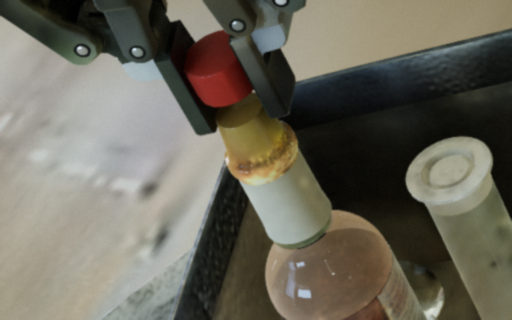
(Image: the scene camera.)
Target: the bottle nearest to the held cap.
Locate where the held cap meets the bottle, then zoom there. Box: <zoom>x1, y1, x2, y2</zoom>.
<zoom>180, 20, 300, 140</zoom>
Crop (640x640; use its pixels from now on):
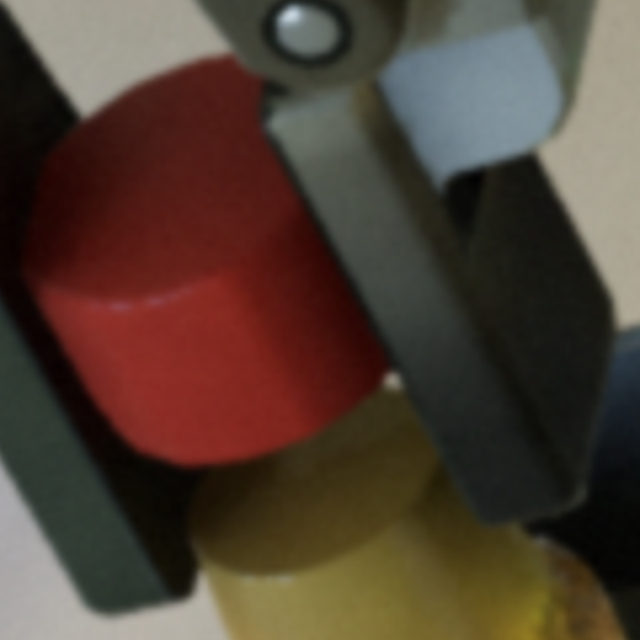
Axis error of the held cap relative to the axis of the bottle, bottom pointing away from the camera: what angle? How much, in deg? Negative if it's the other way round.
-1
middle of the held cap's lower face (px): (270, 338)
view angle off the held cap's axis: 56°
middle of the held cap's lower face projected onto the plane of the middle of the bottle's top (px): (329, 445)
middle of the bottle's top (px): (315, 479)
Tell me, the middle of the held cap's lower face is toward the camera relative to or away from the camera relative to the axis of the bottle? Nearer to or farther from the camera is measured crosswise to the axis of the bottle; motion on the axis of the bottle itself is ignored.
away
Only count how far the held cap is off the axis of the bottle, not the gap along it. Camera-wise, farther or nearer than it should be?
Farther
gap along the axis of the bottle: 9.8 mm
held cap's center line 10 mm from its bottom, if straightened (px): (209, 226)
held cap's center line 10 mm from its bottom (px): (208, 225)
